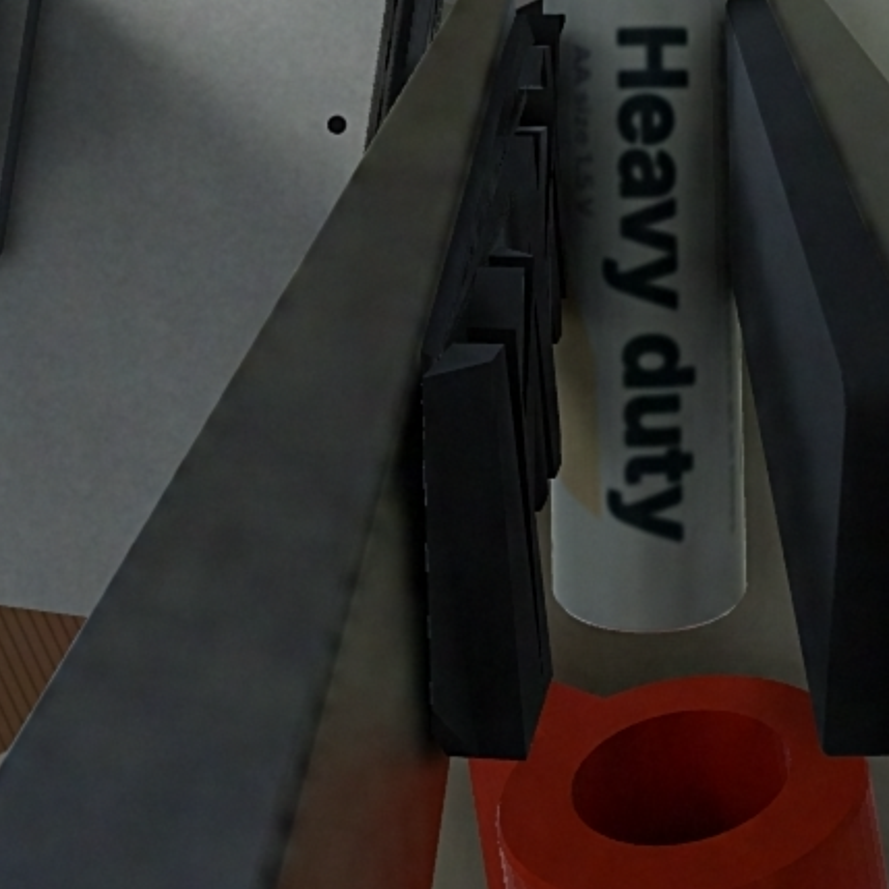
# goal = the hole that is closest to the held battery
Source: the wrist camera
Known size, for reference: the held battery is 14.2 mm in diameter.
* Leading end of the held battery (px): (649, 597)
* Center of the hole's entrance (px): (680, 771)
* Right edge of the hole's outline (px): (788, 750)
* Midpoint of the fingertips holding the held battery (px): (639, 114)
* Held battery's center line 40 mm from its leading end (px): (638, 54)
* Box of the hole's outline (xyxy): [570, 709, 790, 845]
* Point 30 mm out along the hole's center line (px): (612, 351)
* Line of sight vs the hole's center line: 60°
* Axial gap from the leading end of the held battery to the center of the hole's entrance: 11 mm
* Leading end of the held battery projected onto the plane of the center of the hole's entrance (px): (674, 750)
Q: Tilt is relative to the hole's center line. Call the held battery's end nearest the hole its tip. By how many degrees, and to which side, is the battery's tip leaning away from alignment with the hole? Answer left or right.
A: 8 degrees, left
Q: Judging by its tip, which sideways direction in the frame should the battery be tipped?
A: Right
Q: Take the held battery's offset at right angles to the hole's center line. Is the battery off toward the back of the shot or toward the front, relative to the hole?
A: Toward the back
